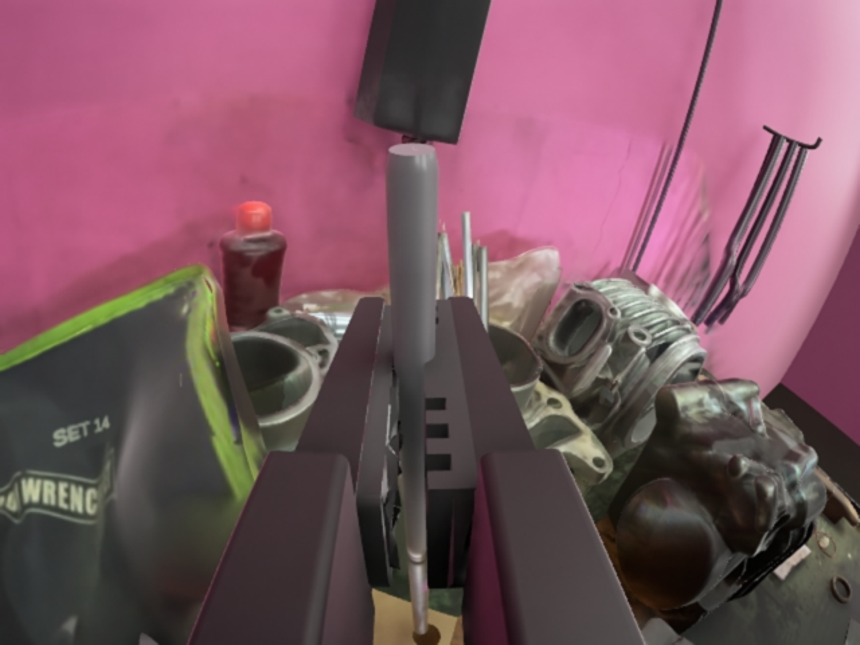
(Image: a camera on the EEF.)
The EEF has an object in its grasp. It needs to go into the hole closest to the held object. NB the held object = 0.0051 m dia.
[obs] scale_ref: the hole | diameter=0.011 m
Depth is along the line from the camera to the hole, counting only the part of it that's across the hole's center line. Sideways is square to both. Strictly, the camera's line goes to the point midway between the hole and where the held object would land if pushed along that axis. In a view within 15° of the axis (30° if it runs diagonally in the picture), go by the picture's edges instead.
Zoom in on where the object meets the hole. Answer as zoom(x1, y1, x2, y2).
zoom(360, 505, 500, 645)
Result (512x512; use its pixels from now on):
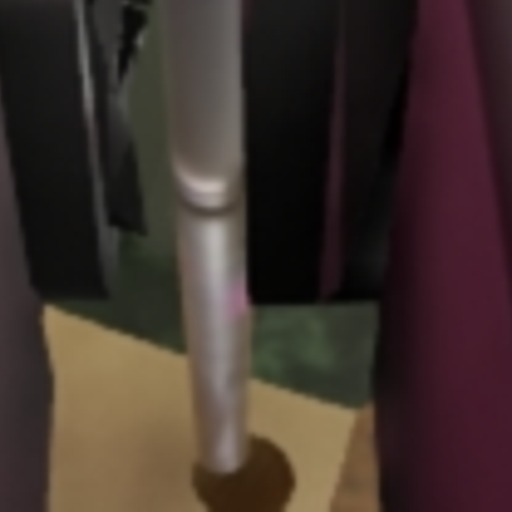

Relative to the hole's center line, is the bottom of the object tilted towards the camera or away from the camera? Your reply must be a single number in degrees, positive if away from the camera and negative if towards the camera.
12

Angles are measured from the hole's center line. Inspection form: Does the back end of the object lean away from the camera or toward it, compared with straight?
The back end leans 12° toward the camera.
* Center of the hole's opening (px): (243, 478)
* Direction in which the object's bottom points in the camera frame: [-0.01, 0.79, 0.62]
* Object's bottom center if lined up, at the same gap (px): (259, 454)

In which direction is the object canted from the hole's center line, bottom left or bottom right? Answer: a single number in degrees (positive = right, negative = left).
6
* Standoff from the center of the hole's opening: 7.9 mm
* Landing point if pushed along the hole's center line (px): (207, 476)

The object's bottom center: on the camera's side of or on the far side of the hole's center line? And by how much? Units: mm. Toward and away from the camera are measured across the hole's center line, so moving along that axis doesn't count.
Camera's side, 1.9 mm
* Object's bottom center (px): (222, 453)

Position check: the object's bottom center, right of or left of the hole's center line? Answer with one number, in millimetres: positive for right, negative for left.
-3.3

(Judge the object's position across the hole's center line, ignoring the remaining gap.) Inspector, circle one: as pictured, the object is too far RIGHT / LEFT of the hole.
Left
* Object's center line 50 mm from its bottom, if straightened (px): (345, 244)
